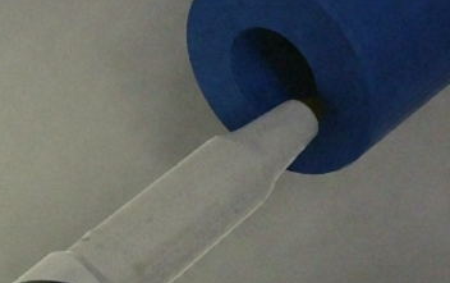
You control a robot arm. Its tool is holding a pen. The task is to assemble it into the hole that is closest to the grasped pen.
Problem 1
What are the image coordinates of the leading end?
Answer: [318, 103]
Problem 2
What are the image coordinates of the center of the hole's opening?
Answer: [272, 76]
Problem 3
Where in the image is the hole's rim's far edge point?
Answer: [245, 98]
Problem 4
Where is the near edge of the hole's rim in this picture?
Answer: [301, 52]
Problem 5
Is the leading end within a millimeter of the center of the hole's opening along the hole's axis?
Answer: yes
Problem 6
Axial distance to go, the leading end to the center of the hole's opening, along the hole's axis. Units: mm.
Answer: 0.1 mm
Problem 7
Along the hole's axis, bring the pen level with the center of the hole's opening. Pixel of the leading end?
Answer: [319, 103]
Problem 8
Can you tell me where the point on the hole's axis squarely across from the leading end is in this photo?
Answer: [271, 77]
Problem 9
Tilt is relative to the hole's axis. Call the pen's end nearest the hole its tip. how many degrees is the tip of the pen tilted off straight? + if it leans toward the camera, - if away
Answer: +6°
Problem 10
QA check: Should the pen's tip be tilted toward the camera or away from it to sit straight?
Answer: The tip should be tilted 6° away from the camera.
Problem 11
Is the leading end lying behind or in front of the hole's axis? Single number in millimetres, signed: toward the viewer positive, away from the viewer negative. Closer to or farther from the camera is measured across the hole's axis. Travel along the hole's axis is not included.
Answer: 3.2
